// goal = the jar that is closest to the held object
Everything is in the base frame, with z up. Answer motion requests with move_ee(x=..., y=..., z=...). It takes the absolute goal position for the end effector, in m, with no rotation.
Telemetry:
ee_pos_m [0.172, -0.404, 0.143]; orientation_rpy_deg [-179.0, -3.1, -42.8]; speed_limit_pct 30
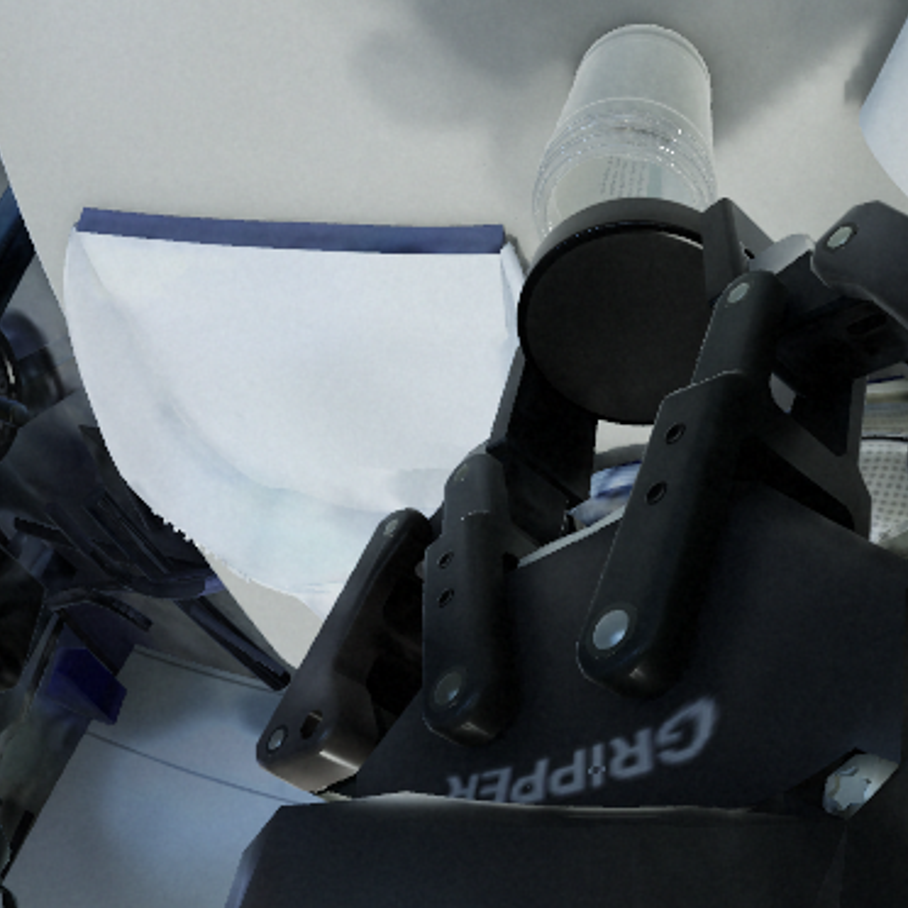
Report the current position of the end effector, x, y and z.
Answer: [0.172, -0.404, 0.143]

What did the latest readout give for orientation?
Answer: [-179.0, -3.1, -42.8]
